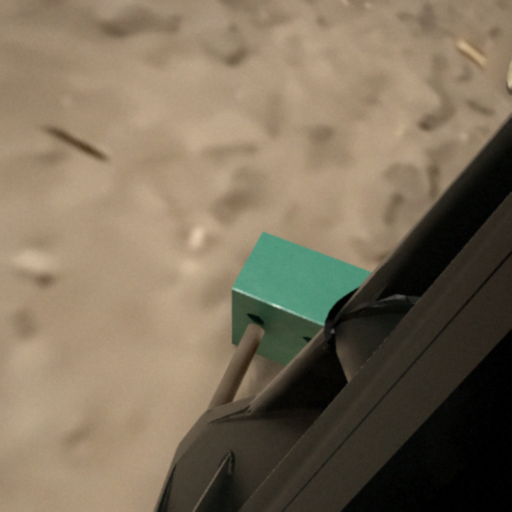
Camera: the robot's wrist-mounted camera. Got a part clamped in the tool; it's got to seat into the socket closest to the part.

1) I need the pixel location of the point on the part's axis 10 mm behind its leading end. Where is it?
(242, 360)
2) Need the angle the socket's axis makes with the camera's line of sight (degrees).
64
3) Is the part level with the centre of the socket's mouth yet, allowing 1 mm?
yes
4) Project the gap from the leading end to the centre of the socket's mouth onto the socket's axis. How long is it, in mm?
1 mm
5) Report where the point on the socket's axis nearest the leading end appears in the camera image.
(254, 320)
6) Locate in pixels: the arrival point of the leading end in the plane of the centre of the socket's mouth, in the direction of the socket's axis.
(259, 326)
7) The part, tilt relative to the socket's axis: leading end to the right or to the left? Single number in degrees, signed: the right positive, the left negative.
-1
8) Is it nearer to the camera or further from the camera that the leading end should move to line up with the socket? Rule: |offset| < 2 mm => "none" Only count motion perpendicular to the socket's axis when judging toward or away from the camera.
nearer
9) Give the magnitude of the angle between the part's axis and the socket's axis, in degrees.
3
